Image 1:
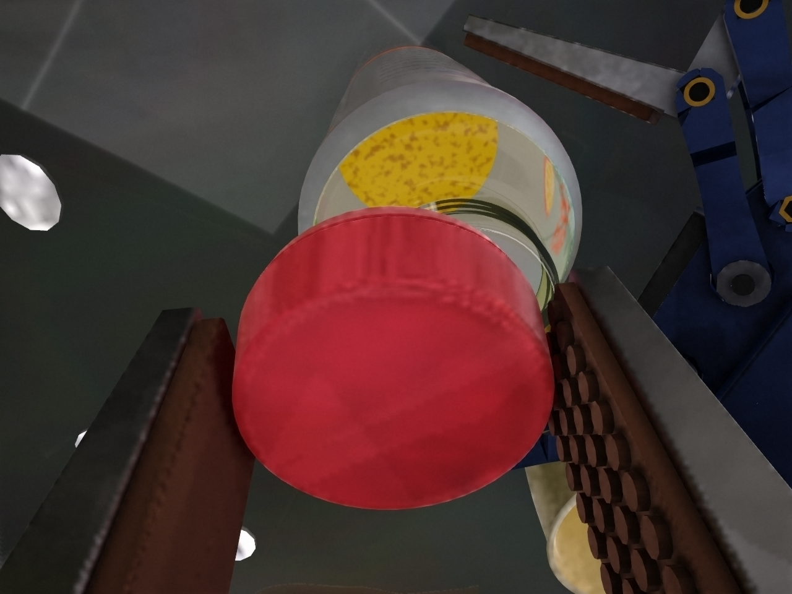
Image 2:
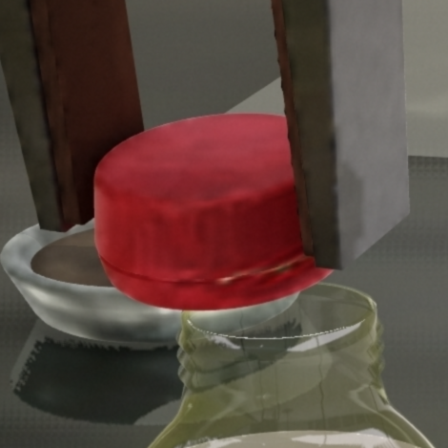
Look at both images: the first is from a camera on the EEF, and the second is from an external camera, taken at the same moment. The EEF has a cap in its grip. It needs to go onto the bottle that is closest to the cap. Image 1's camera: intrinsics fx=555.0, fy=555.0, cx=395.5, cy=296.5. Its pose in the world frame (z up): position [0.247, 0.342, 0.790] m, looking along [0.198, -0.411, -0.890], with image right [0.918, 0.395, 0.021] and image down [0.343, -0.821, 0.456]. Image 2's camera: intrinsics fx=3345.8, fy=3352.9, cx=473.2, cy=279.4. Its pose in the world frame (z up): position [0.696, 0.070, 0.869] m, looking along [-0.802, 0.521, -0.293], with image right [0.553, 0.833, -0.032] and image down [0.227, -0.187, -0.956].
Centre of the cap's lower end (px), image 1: [390, 322]
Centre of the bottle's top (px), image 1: [462, 318]
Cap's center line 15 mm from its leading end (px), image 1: [394, 400]
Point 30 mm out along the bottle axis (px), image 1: [499, 460]
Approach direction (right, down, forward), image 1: [-0.02, -0.46, 0.89]
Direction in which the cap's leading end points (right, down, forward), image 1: [-0.04, -0.57, 0.82]
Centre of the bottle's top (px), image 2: [278, 309]
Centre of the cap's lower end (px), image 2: [228, 263]
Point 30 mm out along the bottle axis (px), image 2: [269, 117]
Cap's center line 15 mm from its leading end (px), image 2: [217, 172]
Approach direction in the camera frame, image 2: [0.03, 0.96, 0.29]
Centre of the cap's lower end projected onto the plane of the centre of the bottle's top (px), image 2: [230, 295]
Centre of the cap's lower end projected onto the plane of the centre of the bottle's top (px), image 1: [389, 305]

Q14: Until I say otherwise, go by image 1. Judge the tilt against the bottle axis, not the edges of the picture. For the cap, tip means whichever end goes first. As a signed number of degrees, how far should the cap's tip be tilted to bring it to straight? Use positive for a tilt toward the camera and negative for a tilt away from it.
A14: -8°

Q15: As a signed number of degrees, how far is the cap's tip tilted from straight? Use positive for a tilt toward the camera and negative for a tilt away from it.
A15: +8°

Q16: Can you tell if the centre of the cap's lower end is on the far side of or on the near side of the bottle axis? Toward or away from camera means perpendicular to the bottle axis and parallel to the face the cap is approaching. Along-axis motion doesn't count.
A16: Near side

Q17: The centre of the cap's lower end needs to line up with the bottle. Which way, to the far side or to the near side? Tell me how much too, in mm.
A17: Far side, 4 mm

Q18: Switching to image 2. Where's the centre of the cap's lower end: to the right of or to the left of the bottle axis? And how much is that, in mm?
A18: Left, 7 mm

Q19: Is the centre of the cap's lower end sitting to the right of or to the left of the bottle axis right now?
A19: Left

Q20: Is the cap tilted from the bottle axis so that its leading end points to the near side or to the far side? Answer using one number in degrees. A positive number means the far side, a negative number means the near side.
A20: 7

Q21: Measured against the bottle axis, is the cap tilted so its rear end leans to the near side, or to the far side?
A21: Near side
